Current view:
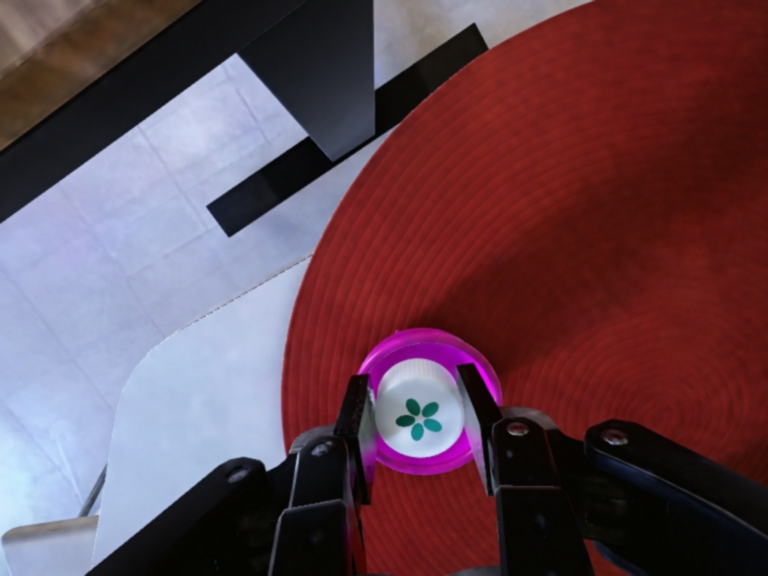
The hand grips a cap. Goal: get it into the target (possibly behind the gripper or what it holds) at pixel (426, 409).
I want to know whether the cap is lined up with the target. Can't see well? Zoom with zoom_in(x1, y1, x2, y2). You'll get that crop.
zoom_in(260, 240, 540, 520)
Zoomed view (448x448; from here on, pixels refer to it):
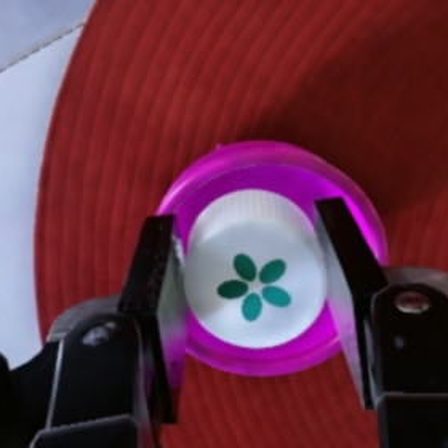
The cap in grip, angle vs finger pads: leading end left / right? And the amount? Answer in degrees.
0°
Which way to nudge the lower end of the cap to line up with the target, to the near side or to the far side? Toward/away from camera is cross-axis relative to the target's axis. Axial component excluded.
Far side
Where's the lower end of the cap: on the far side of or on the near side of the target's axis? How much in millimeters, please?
9 mm to the near side
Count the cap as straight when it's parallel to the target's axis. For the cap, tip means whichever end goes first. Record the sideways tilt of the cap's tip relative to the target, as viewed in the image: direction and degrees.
Right, 4°
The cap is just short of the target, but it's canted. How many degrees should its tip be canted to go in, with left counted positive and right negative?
+4°
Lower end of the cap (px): [252, 248]
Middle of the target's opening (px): [266, 270]
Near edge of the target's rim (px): [241, 167]
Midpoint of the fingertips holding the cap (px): [251, 245]
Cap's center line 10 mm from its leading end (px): [254, 271]
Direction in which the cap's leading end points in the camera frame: [0.05, -0.20, 0.98]
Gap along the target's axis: 5 mm
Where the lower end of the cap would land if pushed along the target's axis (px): [250, 239]
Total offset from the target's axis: 9 mm
